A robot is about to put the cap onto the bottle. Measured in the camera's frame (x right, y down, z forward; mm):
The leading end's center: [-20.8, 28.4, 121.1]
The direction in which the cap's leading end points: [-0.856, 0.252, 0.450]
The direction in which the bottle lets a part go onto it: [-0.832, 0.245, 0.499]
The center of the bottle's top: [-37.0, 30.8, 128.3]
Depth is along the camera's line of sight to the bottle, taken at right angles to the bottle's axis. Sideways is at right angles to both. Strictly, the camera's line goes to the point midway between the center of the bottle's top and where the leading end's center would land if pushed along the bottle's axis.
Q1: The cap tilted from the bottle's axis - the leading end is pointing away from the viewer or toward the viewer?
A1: toward
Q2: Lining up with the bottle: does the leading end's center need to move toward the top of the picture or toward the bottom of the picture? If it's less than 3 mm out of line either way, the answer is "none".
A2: none
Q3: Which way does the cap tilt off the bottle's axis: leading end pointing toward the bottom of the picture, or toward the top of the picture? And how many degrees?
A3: 0.7° down
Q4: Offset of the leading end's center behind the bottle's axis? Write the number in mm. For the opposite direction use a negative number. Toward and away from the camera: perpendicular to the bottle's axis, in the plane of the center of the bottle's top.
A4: 2.3
